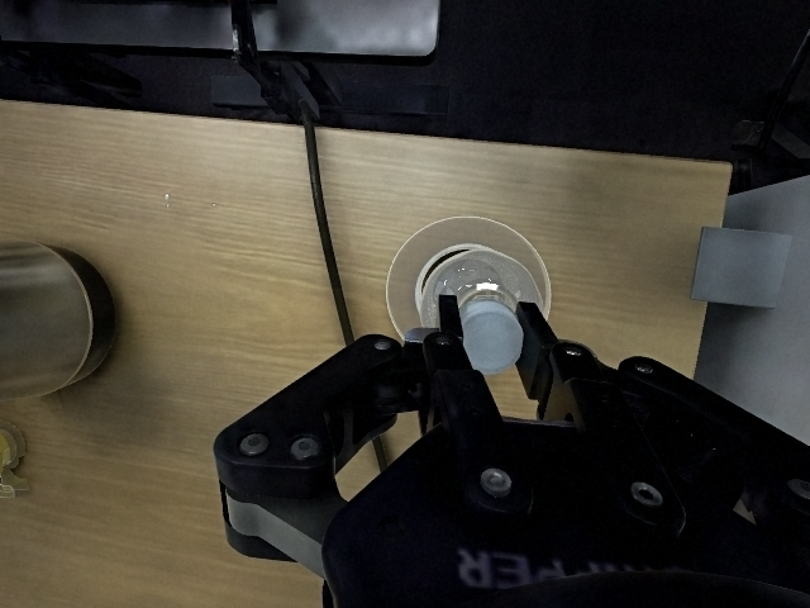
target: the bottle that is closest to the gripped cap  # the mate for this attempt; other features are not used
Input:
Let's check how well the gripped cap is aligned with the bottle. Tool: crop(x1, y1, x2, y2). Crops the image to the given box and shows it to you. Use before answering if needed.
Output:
crop(420, 270, 550, 400)
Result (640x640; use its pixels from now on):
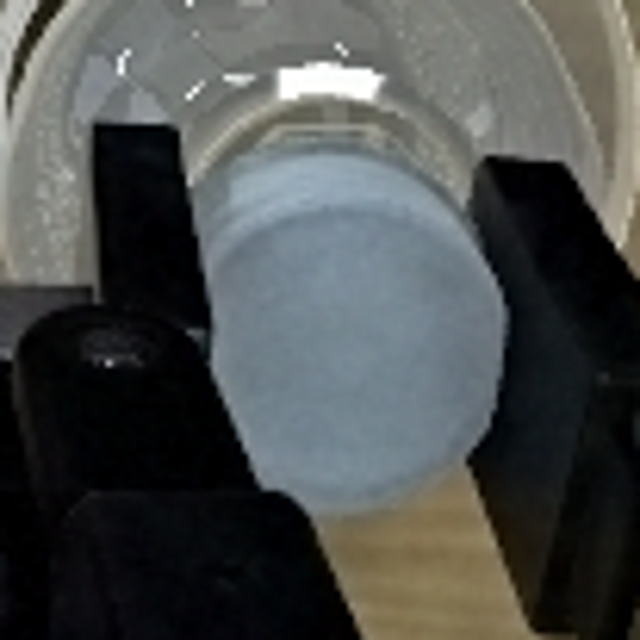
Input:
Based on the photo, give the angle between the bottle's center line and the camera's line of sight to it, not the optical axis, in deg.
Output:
9 deg
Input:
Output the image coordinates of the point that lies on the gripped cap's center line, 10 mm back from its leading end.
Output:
(332, 351)
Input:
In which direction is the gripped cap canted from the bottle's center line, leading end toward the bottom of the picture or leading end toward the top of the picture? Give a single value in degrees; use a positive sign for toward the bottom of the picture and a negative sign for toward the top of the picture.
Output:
-10
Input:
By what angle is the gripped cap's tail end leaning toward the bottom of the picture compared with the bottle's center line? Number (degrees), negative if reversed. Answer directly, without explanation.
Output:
10
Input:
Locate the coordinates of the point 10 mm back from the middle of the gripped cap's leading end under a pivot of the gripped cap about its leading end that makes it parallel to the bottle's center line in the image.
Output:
(322, 328)
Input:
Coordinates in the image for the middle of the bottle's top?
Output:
(334, 252)
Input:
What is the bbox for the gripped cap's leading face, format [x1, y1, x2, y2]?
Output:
[134, 137, 491, 473]
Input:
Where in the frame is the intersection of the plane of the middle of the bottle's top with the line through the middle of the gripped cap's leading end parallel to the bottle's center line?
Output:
(306, 299)
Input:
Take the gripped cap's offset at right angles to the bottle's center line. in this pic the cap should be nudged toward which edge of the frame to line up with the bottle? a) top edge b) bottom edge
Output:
a
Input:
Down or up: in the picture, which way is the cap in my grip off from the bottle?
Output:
down
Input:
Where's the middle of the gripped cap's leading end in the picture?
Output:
(311, 308)
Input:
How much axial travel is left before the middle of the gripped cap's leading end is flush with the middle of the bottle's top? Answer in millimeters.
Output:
Hard to tell from nearly end-on: roughly 0 to 9 mm. A side view would help.
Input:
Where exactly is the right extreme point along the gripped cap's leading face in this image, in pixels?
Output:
(491, 307)
